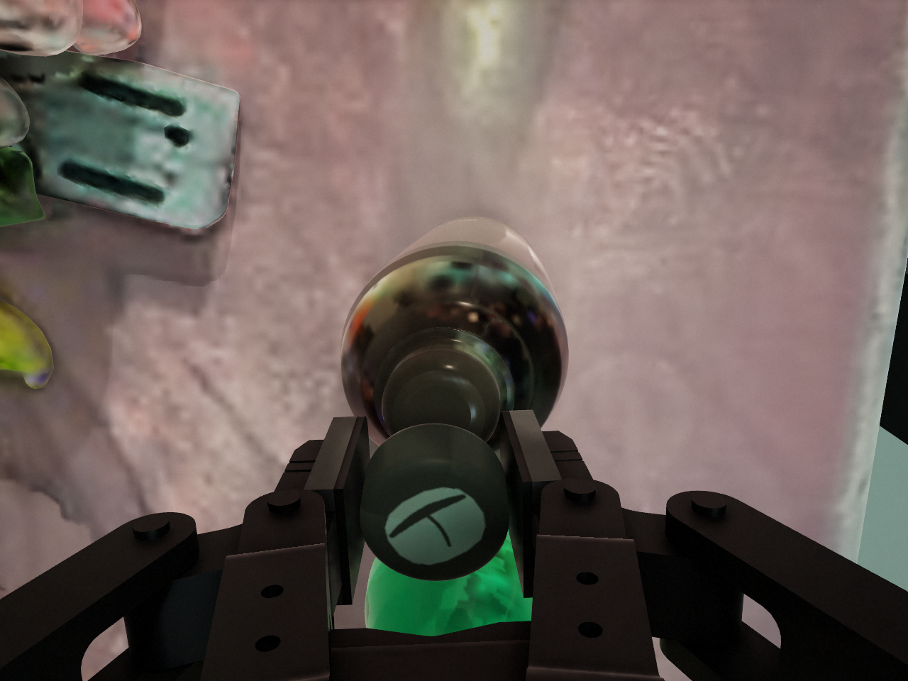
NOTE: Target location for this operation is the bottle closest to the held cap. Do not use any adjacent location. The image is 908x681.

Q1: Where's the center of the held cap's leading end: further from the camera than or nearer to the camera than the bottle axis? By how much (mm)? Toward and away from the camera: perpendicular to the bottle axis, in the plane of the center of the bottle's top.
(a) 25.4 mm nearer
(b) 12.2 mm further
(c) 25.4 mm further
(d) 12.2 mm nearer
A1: b
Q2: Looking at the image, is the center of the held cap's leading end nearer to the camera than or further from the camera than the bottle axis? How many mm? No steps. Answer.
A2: 12.2 mm further
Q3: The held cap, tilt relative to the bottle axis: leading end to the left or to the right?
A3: left
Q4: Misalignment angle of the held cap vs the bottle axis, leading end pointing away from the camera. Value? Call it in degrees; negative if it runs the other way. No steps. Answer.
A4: -8
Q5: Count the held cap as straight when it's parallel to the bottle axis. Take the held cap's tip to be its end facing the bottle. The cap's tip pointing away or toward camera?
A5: toward
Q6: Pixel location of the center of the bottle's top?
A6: [438, 416]
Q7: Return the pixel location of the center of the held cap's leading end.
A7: [435, 480]
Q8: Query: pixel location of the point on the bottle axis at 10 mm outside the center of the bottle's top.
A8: [435, 434]
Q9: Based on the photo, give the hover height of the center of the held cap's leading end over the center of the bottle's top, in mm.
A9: 5.0
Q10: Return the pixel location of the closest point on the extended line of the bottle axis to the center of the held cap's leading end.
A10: [437, 425]
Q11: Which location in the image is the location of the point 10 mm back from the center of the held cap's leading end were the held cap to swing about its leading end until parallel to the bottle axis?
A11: [432, 502]
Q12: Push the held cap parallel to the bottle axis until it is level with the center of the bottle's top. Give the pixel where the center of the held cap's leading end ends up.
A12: [437, 470]
